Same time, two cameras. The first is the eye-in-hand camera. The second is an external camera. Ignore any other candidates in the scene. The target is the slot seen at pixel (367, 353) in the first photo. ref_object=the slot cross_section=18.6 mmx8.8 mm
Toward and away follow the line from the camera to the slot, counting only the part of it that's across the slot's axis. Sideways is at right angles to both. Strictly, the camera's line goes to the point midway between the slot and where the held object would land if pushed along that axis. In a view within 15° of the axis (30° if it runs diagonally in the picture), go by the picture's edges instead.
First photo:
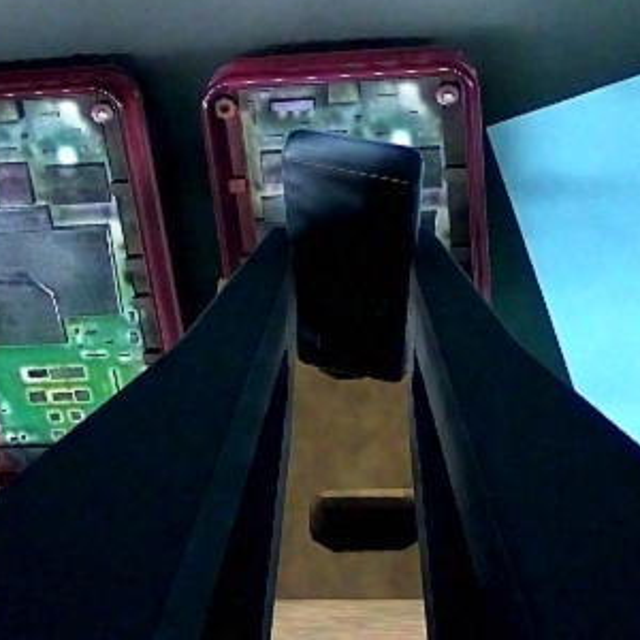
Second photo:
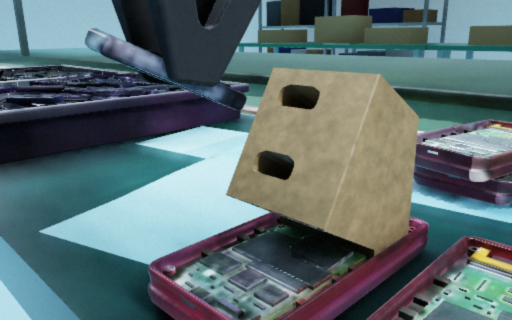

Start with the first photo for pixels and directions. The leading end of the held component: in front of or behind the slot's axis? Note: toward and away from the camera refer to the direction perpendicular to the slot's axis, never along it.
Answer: in front
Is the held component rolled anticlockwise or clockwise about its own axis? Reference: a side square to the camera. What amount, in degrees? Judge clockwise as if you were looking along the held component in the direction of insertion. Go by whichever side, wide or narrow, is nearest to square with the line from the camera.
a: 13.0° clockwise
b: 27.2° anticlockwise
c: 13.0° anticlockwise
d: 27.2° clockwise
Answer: a
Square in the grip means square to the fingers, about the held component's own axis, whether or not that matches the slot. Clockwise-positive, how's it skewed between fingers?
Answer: +12.6°
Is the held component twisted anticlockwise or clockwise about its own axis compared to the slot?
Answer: clockwise
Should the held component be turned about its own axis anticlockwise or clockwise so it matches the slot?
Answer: anticlockwise
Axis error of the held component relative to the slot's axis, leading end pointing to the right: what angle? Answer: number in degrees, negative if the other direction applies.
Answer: -7.9
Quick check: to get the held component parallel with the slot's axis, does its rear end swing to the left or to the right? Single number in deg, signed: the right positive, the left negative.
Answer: -7.9
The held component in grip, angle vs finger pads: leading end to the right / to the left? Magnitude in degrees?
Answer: 0.1° right
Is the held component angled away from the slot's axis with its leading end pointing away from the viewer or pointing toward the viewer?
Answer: toward
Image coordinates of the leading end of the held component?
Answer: x=352, y=360
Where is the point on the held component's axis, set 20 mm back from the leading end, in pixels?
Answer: x=352, y=282
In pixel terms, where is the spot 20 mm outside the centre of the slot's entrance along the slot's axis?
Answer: x=354, y=302
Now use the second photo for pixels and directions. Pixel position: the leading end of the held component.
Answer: x=233, y=98
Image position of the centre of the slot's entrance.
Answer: x=273, y=164
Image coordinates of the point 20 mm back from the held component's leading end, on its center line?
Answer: x=180, y=76
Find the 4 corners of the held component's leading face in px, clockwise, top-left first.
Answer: x=223, y=85, x=250, y=96, x=243, y=113, x=217, y=100
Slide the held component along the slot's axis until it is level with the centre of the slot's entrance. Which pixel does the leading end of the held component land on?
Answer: x=283, y=130
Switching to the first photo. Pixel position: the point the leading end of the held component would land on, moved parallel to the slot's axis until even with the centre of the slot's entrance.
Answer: x=372, y=429
